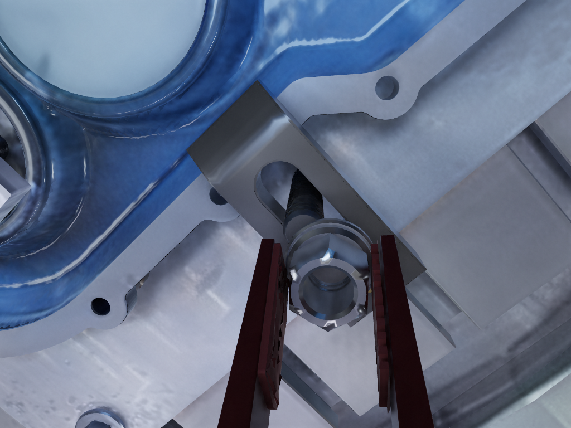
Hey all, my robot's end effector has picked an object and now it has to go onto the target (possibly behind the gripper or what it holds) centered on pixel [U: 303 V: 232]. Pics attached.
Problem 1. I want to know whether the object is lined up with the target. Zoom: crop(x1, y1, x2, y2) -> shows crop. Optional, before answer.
crop(250, 200, 400, 350)
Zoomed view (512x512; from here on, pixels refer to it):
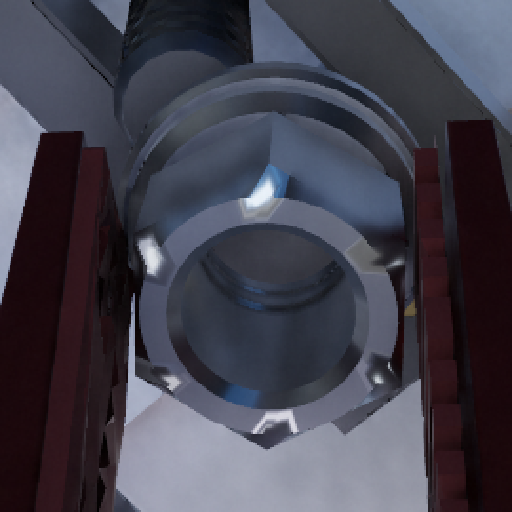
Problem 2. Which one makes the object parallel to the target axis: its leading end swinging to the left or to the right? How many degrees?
4 degrees left
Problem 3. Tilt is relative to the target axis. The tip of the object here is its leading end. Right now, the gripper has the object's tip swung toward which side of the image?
Right
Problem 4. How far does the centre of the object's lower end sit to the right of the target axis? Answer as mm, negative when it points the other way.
9.0
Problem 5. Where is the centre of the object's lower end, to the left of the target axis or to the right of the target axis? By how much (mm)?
9.0 mm right
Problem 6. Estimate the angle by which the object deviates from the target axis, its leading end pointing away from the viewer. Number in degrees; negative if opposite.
1
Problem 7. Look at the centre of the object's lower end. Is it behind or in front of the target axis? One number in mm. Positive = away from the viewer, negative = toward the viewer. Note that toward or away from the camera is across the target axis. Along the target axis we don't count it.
10.4
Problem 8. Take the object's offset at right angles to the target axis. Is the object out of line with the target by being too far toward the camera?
No
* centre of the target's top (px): (183, 109)
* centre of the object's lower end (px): (275, 213)
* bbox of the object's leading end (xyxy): [119, 62, 435, 357]
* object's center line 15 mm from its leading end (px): (270, 272)
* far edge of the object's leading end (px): (277, 358)
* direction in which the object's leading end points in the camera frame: [0.12, -0.26, 0.96]
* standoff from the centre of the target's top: 2.8 mm
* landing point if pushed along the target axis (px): (274, 203)
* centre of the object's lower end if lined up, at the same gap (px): (183, 118)
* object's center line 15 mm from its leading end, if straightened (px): (281, 276)
